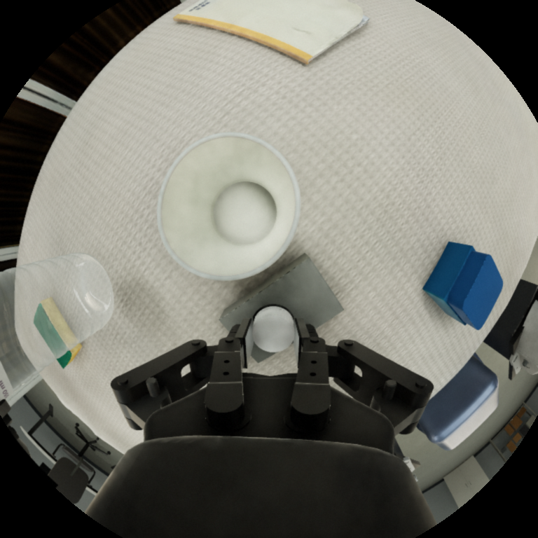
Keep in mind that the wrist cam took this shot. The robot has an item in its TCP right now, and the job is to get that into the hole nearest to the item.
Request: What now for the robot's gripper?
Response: It's lined up and straight, so push it straight in.

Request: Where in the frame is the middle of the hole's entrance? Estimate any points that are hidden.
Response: x=273, y=324

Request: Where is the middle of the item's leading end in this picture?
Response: x=273, y=324

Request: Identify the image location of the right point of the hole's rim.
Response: x=294, y=323

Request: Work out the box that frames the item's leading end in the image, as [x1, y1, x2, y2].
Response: [253, 306, 293, 341]

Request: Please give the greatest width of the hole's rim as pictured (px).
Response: 43 px

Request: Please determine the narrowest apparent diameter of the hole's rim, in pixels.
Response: 38 px

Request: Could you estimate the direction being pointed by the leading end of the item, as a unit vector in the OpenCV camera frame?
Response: [0.04, -0.19, 0.98]

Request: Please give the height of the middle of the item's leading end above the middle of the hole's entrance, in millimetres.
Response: 1.3 mm

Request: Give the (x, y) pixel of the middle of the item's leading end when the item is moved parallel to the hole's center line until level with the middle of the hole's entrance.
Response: x=273, y=323

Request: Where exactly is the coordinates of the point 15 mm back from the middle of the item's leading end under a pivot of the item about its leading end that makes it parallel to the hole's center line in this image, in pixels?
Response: x=273, y=333
